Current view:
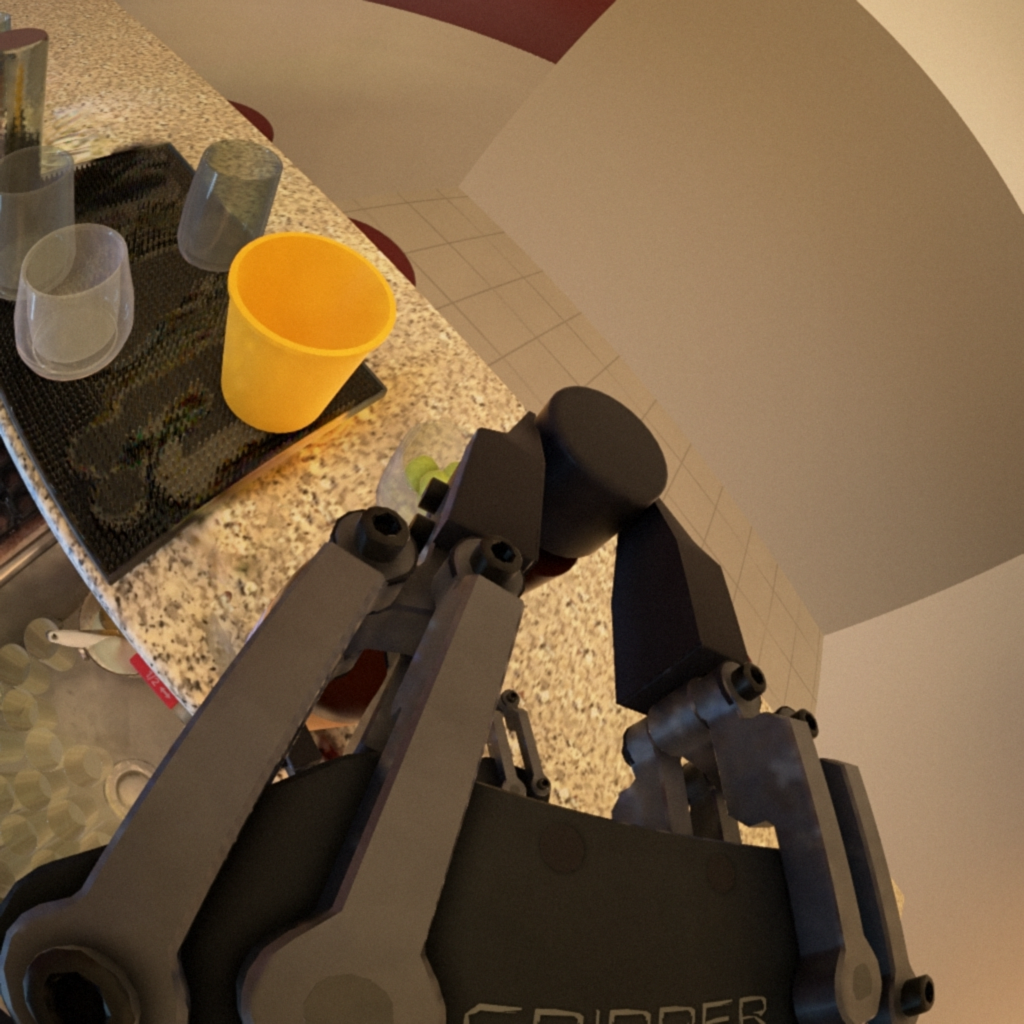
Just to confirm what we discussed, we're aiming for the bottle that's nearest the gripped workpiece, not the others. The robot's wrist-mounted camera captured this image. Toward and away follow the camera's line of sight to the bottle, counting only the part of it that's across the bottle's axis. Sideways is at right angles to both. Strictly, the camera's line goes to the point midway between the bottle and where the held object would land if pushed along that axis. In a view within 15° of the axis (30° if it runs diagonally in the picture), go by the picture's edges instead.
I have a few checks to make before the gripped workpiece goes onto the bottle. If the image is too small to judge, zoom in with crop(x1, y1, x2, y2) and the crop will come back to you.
crop(450, 400, 670, 620)
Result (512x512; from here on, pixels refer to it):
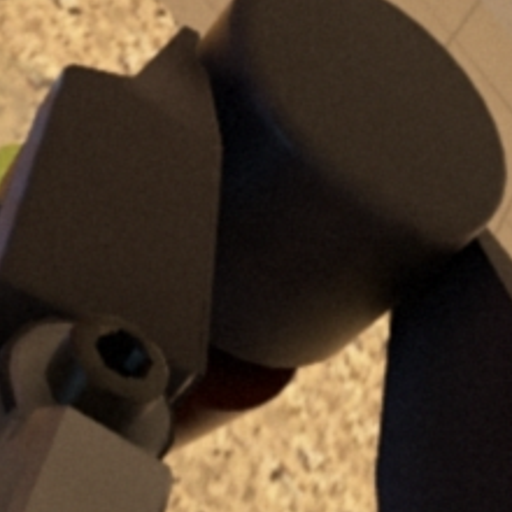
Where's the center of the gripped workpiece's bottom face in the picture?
(243, 234)
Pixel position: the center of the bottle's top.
(209, 278)
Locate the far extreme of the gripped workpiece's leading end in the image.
(319, 186)
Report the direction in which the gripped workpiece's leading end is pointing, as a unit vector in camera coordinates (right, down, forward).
[-0.47, 0.54, 0.70]
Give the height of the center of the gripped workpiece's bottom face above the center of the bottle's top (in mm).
3.2
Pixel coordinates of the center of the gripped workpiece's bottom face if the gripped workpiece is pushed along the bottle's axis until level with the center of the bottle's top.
(223, 247)
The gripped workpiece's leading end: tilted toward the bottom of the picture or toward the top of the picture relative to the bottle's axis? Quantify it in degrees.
10.1° down
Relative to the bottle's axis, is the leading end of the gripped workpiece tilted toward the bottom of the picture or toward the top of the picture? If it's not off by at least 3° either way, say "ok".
down
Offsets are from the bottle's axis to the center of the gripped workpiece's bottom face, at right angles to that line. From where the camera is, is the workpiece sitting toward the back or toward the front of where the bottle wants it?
back
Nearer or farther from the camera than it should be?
farther
